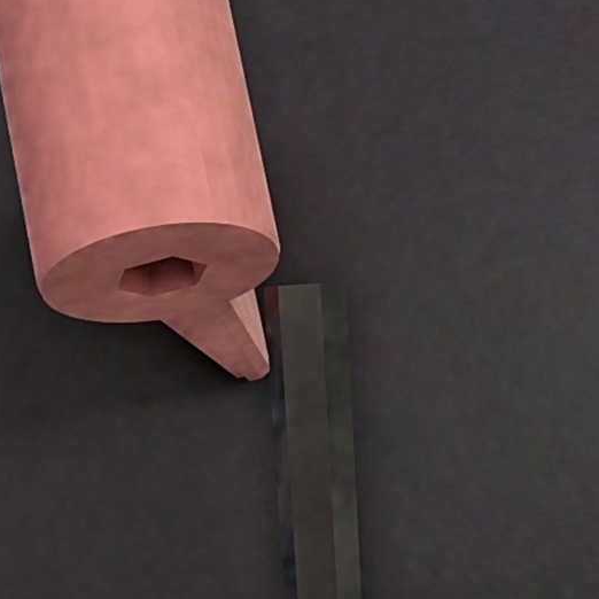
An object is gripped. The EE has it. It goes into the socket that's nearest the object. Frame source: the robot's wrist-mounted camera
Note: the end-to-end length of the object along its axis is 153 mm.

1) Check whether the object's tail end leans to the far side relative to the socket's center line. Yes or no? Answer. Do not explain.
yes
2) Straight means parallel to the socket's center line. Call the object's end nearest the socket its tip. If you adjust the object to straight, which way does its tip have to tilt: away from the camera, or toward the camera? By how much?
Away from the camera, 20 degrees
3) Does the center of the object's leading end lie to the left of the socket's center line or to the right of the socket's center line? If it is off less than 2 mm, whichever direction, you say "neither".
right
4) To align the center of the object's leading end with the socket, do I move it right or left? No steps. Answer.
left
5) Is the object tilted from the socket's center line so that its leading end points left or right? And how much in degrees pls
right, 8°
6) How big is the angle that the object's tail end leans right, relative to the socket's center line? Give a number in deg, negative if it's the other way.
-8
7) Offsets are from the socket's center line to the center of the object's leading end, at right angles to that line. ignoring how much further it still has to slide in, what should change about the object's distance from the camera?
make it farther
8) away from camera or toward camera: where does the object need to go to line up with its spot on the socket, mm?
away from camera, 2.0 mm
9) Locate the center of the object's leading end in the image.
x=304, y=284
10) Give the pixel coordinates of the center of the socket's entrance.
x=162, y=277
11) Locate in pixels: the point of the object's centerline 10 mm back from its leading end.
x=312, y=433
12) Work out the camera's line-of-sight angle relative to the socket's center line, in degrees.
68°
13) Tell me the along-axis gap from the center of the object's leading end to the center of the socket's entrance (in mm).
3.2 mm
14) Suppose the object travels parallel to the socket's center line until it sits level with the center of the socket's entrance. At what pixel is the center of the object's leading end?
x=294, y=239
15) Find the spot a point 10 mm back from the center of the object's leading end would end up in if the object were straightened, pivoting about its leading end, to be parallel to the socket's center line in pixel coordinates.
x=334, y=428
